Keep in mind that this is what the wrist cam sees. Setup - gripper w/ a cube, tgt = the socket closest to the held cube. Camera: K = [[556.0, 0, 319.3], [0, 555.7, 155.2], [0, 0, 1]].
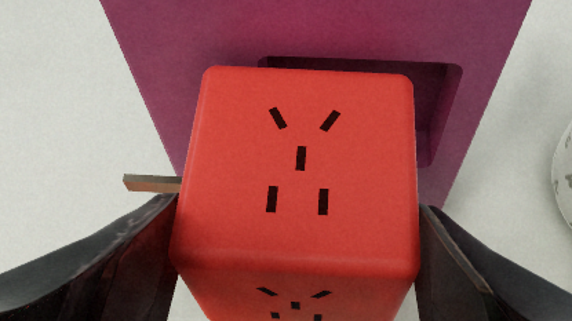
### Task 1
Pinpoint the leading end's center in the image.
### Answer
(308, 121)
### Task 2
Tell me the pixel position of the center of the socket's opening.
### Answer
(354, 119)
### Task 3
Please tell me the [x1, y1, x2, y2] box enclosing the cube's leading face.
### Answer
[207, 60, 409, 168]
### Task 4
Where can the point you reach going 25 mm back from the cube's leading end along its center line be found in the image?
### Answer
(303, 188)
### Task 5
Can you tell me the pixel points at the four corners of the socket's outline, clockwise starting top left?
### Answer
(255, 54), (466, 63), (430, 168), (270, 161)
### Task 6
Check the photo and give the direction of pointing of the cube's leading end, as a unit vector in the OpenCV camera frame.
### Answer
[0.05, -0.86, 0.50]
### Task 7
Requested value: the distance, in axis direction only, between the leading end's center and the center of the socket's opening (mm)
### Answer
4.3 mm
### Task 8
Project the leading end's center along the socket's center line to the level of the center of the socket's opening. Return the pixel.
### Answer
(309, 111)
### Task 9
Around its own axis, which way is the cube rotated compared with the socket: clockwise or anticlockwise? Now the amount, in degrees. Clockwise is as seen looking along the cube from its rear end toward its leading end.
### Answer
Clockwise, 1°
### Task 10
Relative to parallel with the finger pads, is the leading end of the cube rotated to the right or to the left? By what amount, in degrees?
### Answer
Right, 2°
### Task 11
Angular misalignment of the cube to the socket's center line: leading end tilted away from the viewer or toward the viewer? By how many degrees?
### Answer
Toward, 1°
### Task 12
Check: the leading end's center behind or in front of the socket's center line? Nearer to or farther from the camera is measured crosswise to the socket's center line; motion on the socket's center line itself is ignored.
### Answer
In front
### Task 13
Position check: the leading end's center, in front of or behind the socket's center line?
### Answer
In front
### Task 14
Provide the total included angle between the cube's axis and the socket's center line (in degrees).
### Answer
1°
